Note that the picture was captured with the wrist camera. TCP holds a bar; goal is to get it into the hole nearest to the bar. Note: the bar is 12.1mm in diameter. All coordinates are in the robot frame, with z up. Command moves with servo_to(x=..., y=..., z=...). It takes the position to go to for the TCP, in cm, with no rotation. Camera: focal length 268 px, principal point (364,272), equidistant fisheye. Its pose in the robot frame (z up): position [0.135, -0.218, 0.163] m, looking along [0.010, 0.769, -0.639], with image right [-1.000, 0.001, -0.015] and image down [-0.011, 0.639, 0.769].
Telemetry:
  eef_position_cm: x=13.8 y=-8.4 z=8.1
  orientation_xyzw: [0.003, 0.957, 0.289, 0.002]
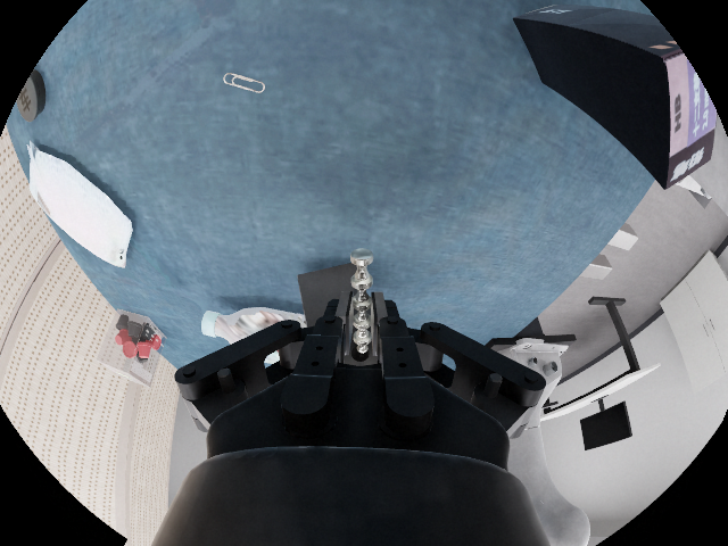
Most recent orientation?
[0.003, 0.957, 0.289, 0.002]
